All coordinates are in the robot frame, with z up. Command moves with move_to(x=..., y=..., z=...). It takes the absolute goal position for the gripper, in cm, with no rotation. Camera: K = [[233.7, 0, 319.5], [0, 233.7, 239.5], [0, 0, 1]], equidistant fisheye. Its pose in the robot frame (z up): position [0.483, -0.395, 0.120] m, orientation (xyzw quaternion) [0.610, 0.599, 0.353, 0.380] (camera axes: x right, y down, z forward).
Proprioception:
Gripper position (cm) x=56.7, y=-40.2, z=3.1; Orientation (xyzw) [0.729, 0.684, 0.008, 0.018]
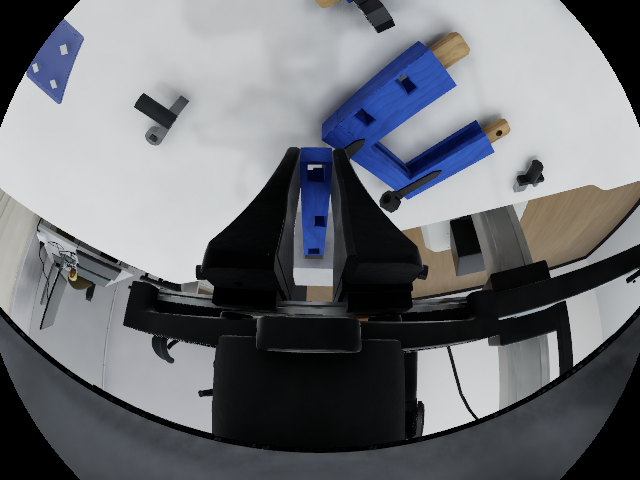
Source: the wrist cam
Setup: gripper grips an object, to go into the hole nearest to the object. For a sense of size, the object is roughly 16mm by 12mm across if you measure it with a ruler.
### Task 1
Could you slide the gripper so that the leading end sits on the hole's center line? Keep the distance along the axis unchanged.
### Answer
move_to(x=56.7, y=-40.2, z=3.0)
